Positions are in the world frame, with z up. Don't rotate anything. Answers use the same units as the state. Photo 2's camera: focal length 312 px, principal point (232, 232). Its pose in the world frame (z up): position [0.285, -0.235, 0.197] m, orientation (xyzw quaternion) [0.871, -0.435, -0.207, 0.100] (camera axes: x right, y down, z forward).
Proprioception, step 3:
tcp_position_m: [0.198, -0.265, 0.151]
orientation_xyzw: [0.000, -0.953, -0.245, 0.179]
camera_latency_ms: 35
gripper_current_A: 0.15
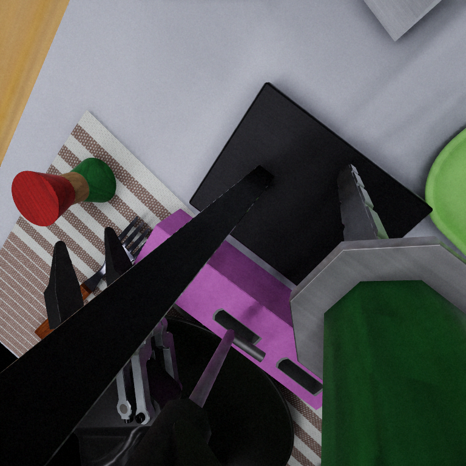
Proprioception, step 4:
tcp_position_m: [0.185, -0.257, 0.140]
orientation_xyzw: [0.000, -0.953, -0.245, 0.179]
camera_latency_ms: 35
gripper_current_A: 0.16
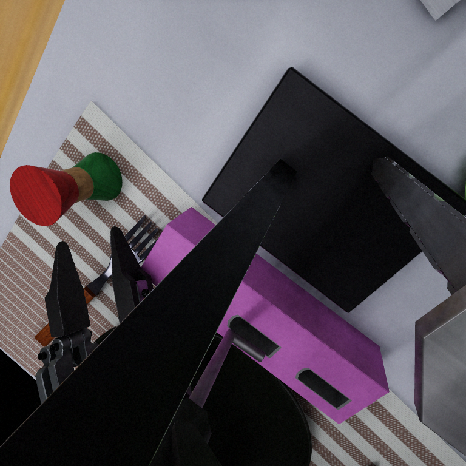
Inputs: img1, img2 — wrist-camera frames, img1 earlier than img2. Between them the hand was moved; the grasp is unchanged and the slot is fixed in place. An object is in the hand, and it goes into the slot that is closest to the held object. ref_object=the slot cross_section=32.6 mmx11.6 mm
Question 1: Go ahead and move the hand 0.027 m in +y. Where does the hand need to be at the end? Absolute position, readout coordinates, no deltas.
[0.185, -0.230, 0.140]

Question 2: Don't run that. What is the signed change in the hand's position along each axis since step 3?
[-0.013, 0.008, -0.011]
